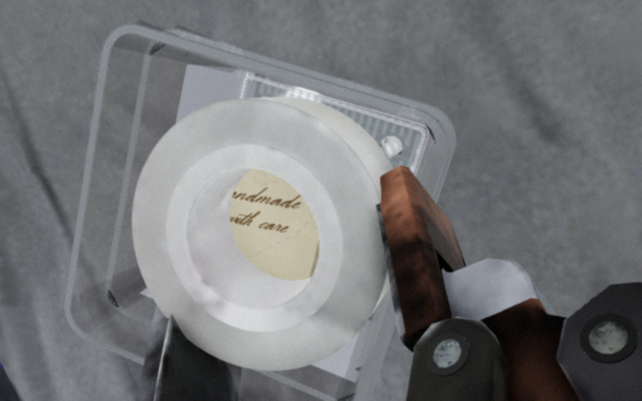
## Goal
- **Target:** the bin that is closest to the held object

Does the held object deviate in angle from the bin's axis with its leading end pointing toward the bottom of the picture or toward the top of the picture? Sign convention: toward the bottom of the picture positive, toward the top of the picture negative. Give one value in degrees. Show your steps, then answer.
Leading end at (286, 220)
10 mm back along its center line: (268, 230)
If it were straight, that would be at (269, 231)
The difference has a component of 1.7 px toward the top of the picture
At about 4.72 px/mm, that's 1.7 / 4.72 = 0.4 mm
Its back end leans asin(0.4 / 10) = 2° that way, so its leading end points toward the bottom of the picture
Final answer: 2
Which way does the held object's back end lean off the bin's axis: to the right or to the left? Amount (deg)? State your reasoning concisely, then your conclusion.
Leading end at (286, 220)
10 mm back along its center line: (268, 230)
If it were straight, that would be at (269, 231)
The difference has a component of 0.6 px to the left
At about 4.57 px/mm, that's 0.6 / 4.57 = 0.1 mm
Its back end leans asin(0.1 / 10) = 1° that way, so its leading end points to the right
Final answer: 1° left
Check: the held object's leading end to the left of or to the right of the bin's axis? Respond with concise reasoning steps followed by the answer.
Leading end at (286, 220), bin at (229, 239)
Gap along the axis ≈ 27.8 mm
Pushed straight in, it lands at (323, 195)
Its miss has a component of 95.0 px to the right
Scale that way ≈ 3.45 px/mm
Offset = 95.0 / 3.45 = 27.5 mm
Final answer: right
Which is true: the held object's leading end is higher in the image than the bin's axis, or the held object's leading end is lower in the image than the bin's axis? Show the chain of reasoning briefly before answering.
Leading end at (286, 220), bin at (229, 239)
Gap along the axis ≈ 27.8 mm
Pushed straight in, it lands at (323, 195)
Its miss has a component of 51.9 px toward the top of the picture
Scale that way ≈ 3.57 px/mm
Offset = 51.9 / 3.57 = 14.5 mm
Final answer: higher
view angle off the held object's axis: 24°
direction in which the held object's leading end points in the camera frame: [0.31, -0.17, 0.94]
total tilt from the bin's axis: 2°
